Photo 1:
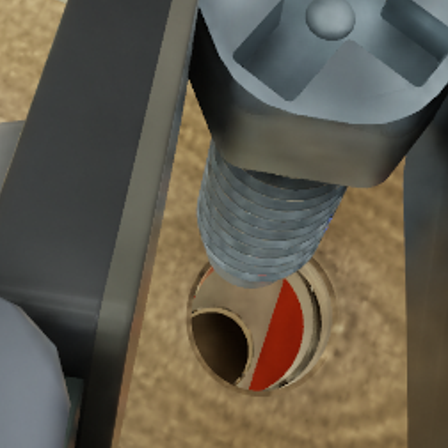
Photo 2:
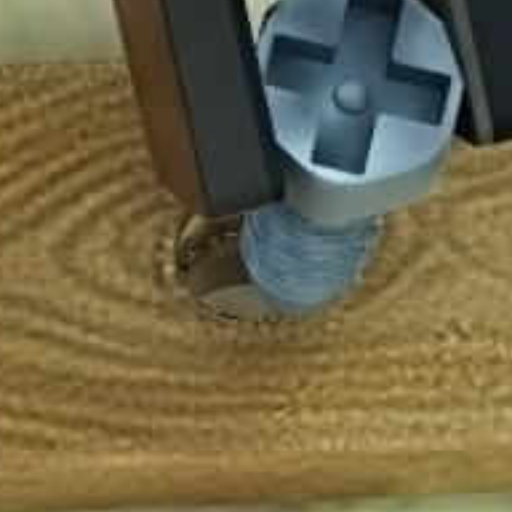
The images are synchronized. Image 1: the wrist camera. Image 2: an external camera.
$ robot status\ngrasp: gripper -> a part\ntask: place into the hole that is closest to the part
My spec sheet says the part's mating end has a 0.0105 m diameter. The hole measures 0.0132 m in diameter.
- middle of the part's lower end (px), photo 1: [250, 244]
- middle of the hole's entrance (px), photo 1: [262, 315]
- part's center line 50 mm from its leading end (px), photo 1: [335, 4]
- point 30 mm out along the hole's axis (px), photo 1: [290, 285]
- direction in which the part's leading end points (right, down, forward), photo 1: [-0.15, 0.52, 0.84]
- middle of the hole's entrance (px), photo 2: [248, 248]
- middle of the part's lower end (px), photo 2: [296, 272]
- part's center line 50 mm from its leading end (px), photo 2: [354, 88]
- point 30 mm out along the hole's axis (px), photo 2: [265, 84]
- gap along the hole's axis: 5 mm
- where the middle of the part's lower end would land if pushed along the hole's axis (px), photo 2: [293, 296]
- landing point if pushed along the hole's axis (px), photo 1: [247, 250]
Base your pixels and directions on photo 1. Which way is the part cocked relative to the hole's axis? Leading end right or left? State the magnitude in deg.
left, 2°
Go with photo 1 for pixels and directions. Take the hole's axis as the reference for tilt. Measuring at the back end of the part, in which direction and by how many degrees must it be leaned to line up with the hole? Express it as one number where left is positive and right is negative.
+2°
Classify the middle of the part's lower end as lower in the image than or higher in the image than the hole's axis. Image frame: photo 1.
higher
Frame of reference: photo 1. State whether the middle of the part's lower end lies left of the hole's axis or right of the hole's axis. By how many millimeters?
left, 2 mm
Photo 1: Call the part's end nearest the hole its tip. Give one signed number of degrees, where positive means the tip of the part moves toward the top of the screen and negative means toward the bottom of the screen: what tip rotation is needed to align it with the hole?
10
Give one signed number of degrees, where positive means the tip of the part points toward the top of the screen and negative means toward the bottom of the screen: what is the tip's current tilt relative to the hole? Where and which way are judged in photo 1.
-10
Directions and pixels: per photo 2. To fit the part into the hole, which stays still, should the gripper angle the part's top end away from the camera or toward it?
Angle the top end 10 degrees away from the camera.
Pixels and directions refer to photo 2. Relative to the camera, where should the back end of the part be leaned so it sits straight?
Away from the camera
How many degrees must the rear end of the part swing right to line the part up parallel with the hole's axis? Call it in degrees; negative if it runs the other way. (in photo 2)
-3
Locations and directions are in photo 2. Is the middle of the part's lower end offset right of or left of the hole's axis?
right
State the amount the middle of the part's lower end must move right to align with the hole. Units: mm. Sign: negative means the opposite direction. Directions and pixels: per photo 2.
-4
